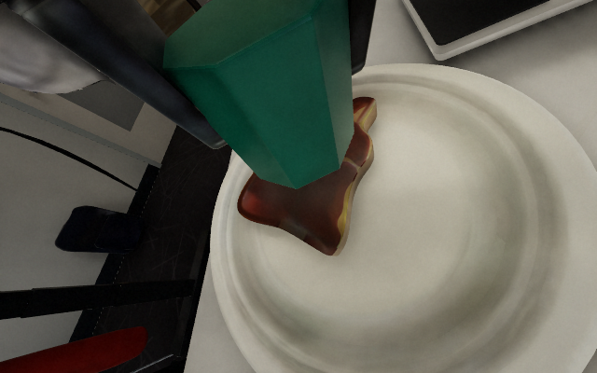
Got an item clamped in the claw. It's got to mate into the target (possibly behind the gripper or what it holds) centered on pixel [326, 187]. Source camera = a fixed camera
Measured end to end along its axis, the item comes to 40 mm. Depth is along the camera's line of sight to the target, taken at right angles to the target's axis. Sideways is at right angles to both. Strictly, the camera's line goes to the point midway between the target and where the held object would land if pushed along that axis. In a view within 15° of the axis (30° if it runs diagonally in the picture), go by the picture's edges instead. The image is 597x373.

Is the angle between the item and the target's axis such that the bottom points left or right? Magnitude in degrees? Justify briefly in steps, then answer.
Bottom at (299, 142)
30 mm back along its center line: (264, 61)
If it were straight, that would be at (245, 74)
The difference has a component of 22.7 px right
At about 4.17 px/mm, that's 22.7 / 4.17 = 5.4 mm
Its rear end leans asin(5.4 / 30) = 10° that way, so its bottom points left
So: Left, 10°

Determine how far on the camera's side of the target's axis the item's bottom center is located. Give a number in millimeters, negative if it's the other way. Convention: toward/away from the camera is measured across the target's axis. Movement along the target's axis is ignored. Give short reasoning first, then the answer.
Bottom at (299, 142), target at (326, 187)
Gap along the axis ≈ 23.2 mm
Pushed straight in, it lands at (320, 169)
Its miss has a component of 17.8 px away from the camera
Scale that way ≈ 1.81 px/mm
Offset = 17.8 / 1.81 = 9.8 mm
So: -9.8
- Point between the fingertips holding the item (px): (276, 92)
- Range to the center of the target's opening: 8.4 cm
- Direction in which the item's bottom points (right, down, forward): [0.29, 0.46, 0.84]
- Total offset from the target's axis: 10.3 mm
